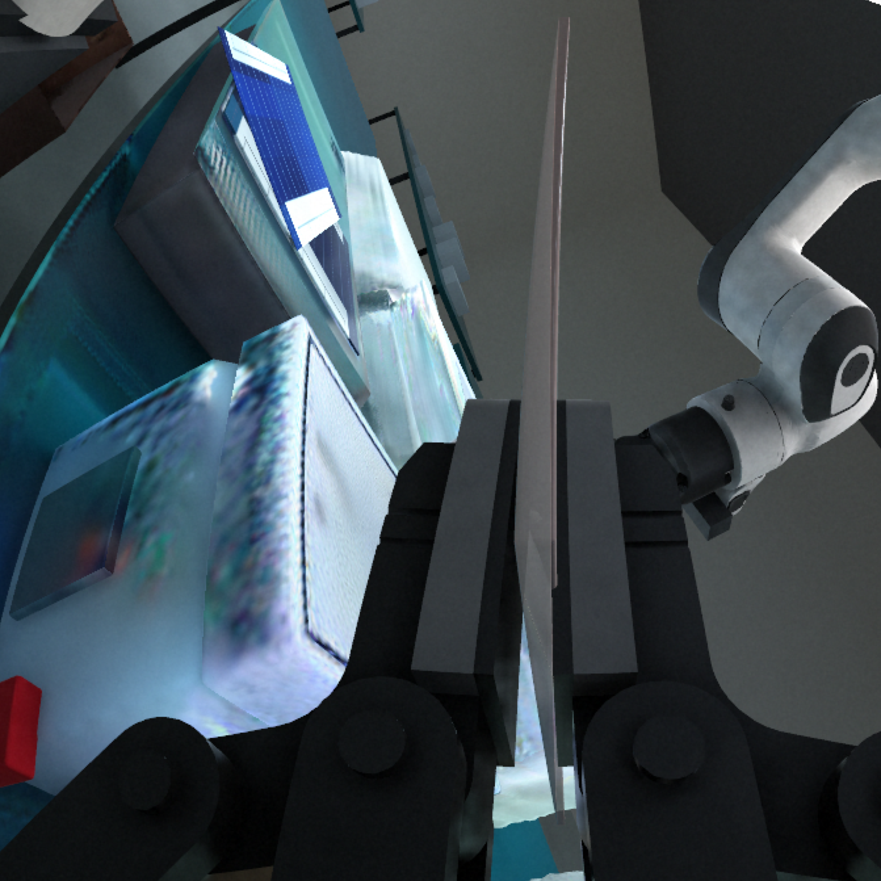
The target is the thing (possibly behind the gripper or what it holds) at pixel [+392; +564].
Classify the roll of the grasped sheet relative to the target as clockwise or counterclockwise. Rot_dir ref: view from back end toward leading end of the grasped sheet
counterclockwise
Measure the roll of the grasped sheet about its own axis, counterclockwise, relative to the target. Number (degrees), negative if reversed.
6
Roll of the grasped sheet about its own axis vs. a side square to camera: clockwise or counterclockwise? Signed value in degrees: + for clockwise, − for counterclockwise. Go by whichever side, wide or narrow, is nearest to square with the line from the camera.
35
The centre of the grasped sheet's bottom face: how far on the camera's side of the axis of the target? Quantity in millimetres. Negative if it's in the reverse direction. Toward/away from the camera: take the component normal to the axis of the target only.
17.3
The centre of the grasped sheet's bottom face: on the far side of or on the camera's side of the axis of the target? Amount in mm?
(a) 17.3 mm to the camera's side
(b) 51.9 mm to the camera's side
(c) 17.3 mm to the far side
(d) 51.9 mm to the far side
a
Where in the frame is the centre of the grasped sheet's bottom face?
(546,492)
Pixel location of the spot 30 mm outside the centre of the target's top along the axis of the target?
(474,531)
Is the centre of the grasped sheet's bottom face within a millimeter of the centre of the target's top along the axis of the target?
no
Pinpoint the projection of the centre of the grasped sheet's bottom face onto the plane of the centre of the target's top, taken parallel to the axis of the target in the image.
(374,560)
